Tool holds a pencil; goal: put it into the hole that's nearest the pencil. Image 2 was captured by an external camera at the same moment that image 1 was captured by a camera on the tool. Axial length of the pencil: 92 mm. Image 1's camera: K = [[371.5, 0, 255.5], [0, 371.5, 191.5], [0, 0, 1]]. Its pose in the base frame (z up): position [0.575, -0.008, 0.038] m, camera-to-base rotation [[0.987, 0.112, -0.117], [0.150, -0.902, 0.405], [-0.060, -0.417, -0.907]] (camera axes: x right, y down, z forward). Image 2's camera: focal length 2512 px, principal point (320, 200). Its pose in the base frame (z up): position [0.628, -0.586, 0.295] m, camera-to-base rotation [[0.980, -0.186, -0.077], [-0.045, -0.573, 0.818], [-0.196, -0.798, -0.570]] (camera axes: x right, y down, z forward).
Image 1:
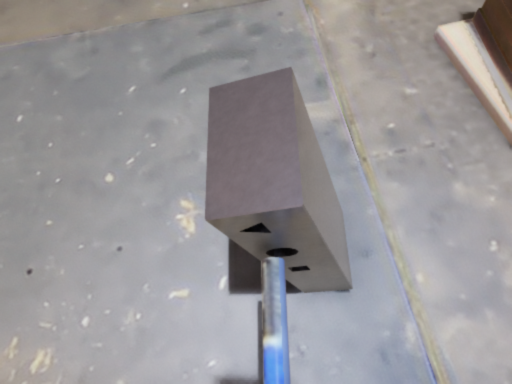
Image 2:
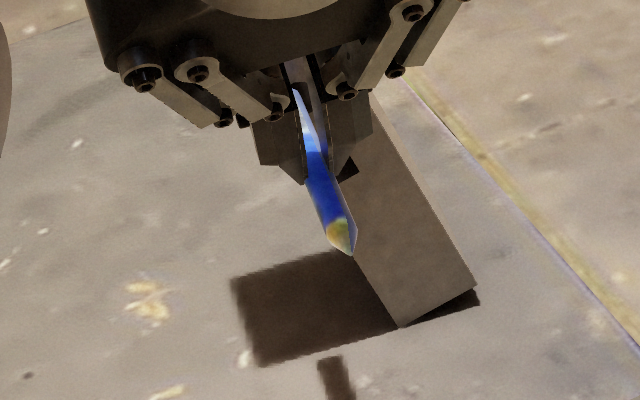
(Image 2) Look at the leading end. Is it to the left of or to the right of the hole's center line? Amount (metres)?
0.003 m left
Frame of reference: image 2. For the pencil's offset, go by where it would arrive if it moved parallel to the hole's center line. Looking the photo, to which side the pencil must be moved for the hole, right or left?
Right
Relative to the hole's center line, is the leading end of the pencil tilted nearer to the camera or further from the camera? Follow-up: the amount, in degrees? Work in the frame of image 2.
5 deg further
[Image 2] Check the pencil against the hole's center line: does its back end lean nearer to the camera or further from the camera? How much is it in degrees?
5 deg nearer
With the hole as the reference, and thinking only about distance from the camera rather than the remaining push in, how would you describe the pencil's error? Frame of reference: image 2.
Closer to the camera than the target
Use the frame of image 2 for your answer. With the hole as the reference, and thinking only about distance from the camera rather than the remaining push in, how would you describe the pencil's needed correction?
Further from the camera
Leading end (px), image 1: (272, 260)
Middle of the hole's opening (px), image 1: (282, 252)
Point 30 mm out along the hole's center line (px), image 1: (286, 339)
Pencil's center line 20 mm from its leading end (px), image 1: (274, 318)
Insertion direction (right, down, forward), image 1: [-0.03, -0.91, 0.42]
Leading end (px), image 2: (287, 100)
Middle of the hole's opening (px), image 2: (298, 99)
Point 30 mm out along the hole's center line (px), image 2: (320, 152)
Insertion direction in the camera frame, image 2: [-0.22, -0.53, 0.82]
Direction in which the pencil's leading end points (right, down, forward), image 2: [-0.19, -0.47, 0.86]
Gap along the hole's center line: 0.004 m
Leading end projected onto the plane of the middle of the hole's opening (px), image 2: (284, 94)
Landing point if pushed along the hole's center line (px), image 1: (272, 250)
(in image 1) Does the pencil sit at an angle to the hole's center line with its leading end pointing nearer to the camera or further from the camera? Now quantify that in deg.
5 deg further
